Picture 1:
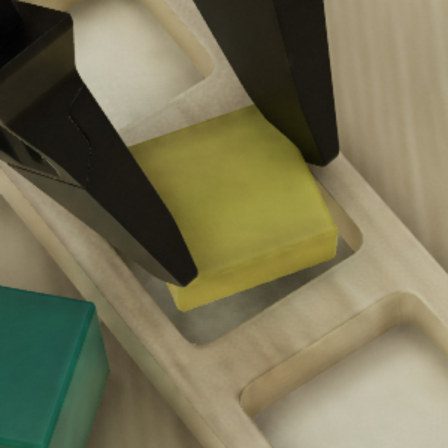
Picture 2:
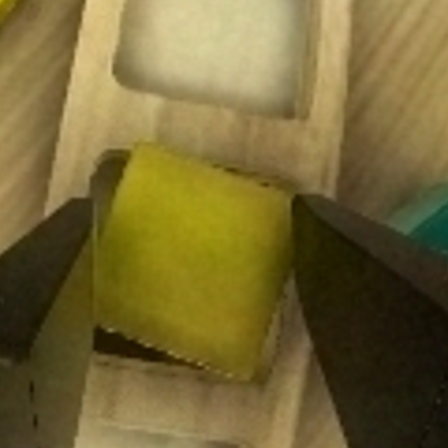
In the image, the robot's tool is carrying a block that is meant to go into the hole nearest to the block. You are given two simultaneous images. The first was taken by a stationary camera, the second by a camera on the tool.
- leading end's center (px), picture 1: [226, 217]
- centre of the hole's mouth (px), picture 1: [226, 226]
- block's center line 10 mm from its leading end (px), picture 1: [228, 192]
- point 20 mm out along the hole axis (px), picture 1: [215, 166]
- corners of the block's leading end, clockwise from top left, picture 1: [117, 177], [272, 123], [337, 259], [179, 315]
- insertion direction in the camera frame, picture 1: [0.03, 0.57, 0.82]
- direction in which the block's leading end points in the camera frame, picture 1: [-0.09, 0.51, 0.86]
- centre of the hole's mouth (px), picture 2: [184, 268]
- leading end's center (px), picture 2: [187, 265]
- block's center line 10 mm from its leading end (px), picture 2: [193, 257]
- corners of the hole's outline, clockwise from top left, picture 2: [96, 144], [304, 181], [269, 388], [56, 355]
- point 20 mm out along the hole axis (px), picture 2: [200, 271]
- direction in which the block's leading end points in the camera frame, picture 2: [0.03, 0.33, 0.94]
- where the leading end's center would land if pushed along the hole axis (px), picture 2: [184, 265]
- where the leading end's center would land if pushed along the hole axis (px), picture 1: [228, 228]

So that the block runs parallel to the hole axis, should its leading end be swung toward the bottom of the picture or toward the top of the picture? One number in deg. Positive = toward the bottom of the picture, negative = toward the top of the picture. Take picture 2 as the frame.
-8

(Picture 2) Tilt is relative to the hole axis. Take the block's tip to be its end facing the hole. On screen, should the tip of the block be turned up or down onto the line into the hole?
up

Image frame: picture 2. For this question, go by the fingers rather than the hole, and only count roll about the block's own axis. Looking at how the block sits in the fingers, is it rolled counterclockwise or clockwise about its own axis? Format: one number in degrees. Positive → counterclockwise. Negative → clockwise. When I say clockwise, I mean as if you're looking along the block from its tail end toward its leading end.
-22

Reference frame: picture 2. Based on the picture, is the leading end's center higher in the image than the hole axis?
yes

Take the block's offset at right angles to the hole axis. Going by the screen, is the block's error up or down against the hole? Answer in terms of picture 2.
The error is up on the screen.

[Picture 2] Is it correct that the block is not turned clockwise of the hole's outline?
No

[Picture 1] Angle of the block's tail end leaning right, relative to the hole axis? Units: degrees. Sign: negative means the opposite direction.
6

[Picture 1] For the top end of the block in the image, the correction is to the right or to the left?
left
